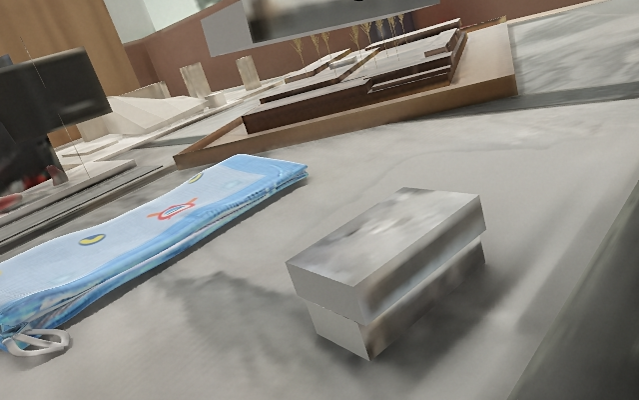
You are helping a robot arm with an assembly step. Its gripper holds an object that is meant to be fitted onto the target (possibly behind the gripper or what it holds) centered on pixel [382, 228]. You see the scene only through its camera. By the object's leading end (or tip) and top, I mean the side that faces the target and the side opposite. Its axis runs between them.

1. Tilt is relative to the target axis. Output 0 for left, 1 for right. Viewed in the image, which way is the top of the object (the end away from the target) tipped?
1
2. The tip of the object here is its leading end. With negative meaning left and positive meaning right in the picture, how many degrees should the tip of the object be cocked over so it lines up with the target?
4°
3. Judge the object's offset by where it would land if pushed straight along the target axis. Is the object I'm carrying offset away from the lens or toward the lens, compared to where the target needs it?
It's offset toward the lens.
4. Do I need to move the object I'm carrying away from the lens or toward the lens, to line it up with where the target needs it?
I need to move it away from the lens.
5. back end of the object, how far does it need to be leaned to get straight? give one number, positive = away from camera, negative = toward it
-3°
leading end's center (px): [331, 28]
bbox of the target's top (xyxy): [283, 186, 480, 287]
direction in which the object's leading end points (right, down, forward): [0.23, 0.93, 0.29]
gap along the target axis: 84.6 mm
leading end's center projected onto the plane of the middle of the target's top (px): [392, 243]
